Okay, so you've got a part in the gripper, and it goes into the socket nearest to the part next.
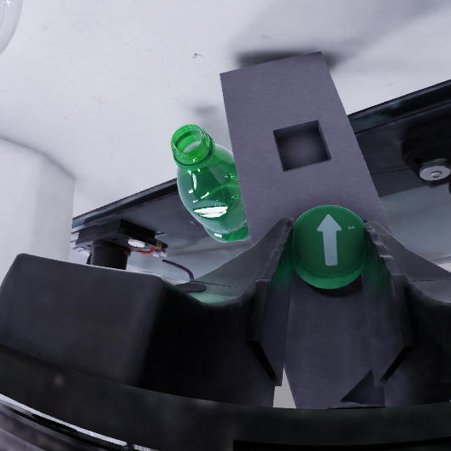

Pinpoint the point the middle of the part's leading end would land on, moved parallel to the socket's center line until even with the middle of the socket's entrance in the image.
[328, 261]
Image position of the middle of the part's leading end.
[328, 252]
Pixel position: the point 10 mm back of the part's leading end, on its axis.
[329, 242]
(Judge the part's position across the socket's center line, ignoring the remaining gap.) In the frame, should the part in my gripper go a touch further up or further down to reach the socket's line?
up
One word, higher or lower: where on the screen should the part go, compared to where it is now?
higher
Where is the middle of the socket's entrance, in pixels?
[336, 258]
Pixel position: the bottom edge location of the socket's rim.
[337, 297]
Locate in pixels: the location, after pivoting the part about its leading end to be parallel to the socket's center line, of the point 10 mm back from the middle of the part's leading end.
[329, 245]
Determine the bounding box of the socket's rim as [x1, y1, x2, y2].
[297, 221, 375, 297]
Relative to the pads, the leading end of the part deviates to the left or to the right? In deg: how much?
Left, 0.9 deg
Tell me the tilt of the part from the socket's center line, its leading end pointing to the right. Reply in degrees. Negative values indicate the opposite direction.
-0.5
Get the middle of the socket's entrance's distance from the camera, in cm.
16.2 cm
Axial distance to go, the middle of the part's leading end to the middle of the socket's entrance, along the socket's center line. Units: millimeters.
Can't tell exactly from nearly end-on: roughly 11 to 28 mm. A side view would settle it.
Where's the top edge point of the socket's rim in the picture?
[336, 221]
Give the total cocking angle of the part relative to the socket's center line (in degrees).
6.5 deg
